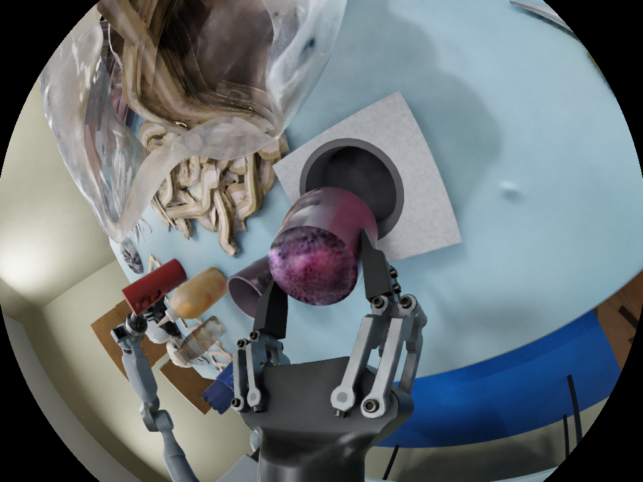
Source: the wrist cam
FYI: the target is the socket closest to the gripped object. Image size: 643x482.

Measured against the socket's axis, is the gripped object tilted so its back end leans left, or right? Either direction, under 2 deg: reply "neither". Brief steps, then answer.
Leading end at (330, 233)
50 mm back along its center line: (315, 261)
If it were straight, that would be at (301, 260)
The difference has a component of 13.4 px right
At about 1.3 px/mm, that's 13.4 / 1.3 = 10.3 mm
Its back end leans asin(10.3 / 50) = 12° that way, so its leading end points left
=> right
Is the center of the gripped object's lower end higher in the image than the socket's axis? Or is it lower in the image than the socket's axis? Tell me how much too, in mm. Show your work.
Leading end at (330, 233), socket at (347, 194)
Gap along the axis ≈ 15.9 mm
Pushed straight in, it lands at (337, 226)
Its miss has a component of 33.9 px toward the bottom of the picture
Scale that way ≈ 1.04 px/mm
Offset = 33.9 / 1.04 = 32.6 mm
=> lower, 32.6 mm
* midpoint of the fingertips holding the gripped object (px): (322, 247)
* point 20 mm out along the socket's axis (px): (339, 200)
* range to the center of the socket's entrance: 19.8 cm
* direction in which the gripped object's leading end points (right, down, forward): [0.25, -0.42, 0.87]
